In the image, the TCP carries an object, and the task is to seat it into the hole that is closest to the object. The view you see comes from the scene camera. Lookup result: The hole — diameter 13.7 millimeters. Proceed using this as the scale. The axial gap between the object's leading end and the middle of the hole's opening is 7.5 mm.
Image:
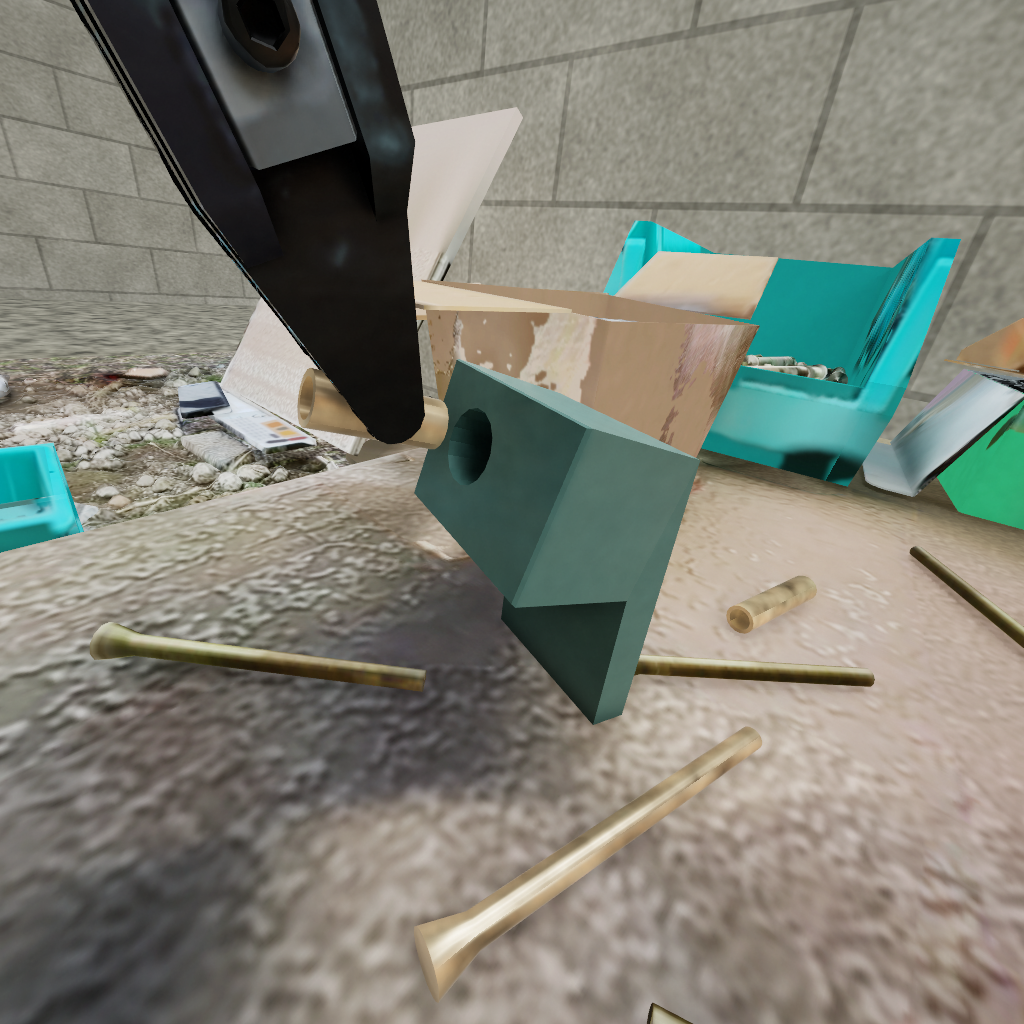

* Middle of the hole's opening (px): (468, 446)
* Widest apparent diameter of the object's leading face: 50 px
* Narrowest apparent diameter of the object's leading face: 24 px
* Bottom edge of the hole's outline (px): (461, 485)
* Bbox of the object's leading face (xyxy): [422, 399, 448, 449]
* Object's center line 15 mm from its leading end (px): (346, 406)
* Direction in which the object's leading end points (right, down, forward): [0.77, 0.06, 0.64]
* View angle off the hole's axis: 57 degrees
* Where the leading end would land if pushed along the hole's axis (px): (472, 433)
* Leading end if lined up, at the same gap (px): (431, 439)
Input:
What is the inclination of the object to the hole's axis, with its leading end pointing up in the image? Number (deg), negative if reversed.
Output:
+1
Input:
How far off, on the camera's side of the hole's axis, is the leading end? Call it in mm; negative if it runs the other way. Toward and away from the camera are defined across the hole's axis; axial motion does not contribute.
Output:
+0.2
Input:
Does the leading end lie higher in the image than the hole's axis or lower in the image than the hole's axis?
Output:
Higher
